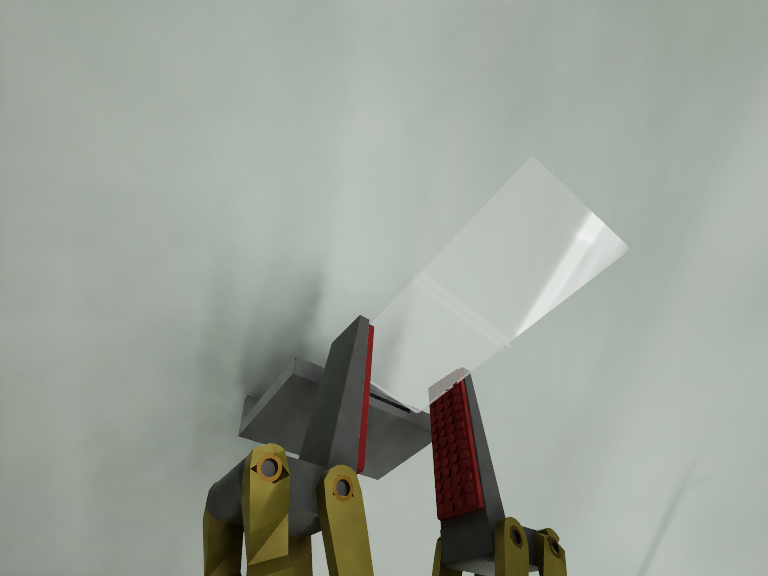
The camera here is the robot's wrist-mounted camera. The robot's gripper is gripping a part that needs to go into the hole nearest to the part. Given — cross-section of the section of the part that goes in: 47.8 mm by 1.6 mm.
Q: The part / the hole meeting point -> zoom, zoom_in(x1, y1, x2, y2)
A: zoom_in(200, 120, 650, 570)
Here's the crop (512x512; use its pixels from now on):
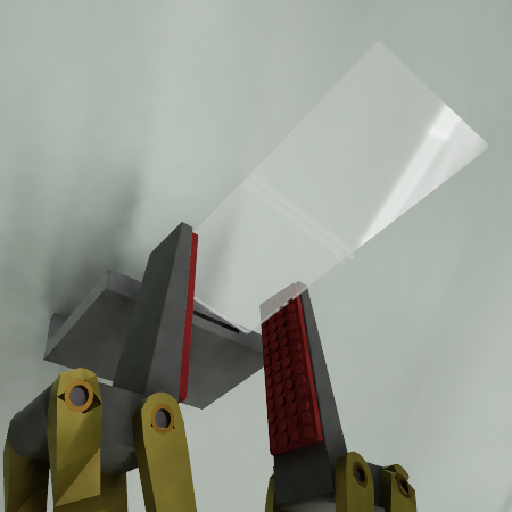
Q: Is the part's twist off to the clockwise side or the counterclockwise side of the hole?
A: clockwise
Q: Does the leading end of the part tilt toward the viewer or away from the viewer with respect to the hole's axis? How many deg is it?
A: 0°
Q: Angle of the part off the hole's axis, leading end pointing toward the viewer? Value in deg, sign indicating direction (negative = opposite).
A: 0
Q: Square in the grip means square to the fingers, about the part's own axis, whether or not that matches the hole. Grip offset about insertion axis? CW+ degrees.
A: +12°
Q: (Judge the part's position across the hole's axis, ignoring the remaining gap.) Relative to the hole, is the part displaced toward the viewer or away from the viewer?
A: Toward the viewer
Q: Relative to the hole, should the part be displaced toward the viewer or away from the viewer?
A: Away from the viewer
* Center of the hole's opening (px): (195, 312)
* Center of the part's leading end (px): (202, 303)
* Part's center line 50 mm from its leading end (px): (287, 228)
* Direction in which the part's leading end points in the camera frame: [-0.61, 0.66, 0.44]
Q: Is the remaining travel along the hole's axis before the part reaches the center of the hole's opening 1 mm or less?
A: No
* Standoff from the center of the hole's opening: 7 mm
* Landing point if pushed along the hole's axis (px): (192, 313)
